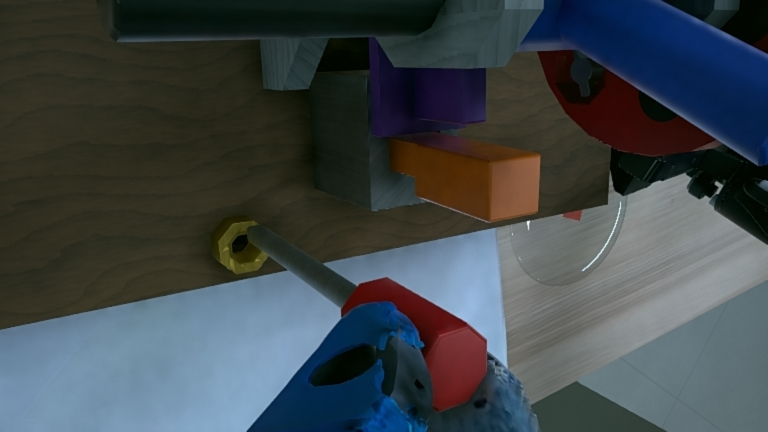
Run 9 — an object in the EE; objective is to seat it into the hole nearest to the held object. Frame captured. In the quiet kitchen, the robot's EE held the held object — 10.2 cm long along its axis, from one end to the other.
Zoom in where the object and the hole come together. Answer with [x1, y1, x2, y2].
[200, 180, 310, 290]
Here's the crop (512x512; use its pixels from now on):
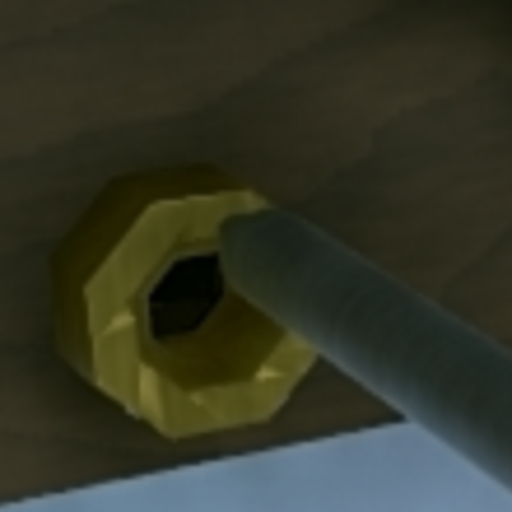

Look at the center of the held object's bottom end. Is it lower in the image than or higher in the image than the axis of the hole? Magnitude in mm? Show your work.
Leading end at (231, 229), hole at (211, 313)
Gap along the axis ≈ 1.1 mm
Pushed straight in, it lands at (226, 225)
Its miss has a component of 85.4 px up in the image
Scale that way ≈ 14.99 px/mm
Offset = 85.4 / 14.99 = 5.7 mm
Final answer: Higher, 5.7 mm

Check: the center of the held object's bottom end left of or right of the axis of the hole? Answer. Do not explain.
Right

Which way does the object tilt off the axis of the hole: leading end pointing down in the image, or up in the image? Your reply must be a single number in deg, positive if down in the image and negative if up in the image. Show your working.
Leading end at (231, 229)
30 mm back along its center line: (412, 353)
If it were straight, that would be at (410, 348)
The difference has a component of 5.5 px down in the image
At about 17.22 px/mm, that's 5.5 / 17.22 = 0.3 mm
Its rear end leans asin(0.3 / 30) = 1° that way, so its leading end points up in the image
Final answer: -1
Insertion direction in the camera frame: [-0.51, -0.20, 0.84]
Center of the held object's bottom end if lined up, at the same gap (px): (216, 318)
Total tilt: 1°
